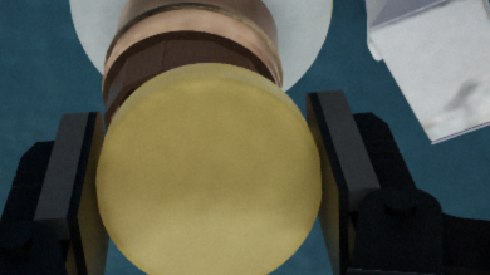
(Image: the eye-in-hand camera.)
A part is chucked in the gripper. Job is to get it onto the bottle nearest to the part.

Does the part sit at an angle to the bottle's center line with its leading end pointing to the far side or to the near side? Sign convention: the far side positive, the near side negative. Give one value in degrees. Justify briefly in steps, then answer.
If it were straight, the part would be seen about 45° from end-on
It's seen about 21° from end-on
Its rear end leans 45 - 21 = 24° to the near side, so its leading end points to the far side
Answer: 24

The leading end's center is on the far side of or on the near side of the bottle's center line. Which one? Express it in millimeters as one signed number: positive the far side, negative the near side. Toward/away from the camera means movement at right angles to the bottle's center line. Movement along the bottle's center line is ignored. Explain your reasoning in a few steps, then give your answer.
Leading end at (208, 163), bottle at (187, 134)
Gap along the axis ≈ 13.0 mm
Pushed straight on, it lands at (212, 117)
Its miss has a component of 18.4 px to the near side
Scale that way ≈ 3.61 px/mm
Offset = 18.4 / 3.61 = 5.1 mm
Answer: -5.1

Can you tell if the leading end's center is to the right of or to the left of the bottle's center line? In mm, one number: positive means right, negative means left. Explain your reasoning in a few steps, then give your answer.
Leading end at (208, 163), bottle at (187, 134)
Gap along the axis ≈ 13.0 mm
Pushed straight on, it lands at (212, 117)
Its miss has a component of 22.9 px right
Scale that way ≈ 4.91 px/mm
Offset = 22.9 / 4.91 = 4.7 mm
Answer: 4.7

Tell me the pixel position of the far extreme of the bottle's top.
(183, 191)

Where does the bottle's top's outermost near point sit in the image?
(193, 69)

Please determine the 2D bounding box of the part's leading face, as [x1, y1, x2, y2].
[101, 60, 313, 259]

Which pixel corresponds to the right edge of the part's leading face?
(312, 170)

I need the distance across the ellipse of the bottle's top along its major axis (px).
168

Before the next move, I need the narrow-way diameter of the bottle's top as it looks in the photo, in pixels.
122

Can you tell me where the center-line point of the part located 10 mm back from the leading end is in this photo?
(210, 182)

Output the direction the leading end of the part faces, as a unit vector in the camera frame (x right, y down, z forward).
[-0.09, -0.27, 0.96]
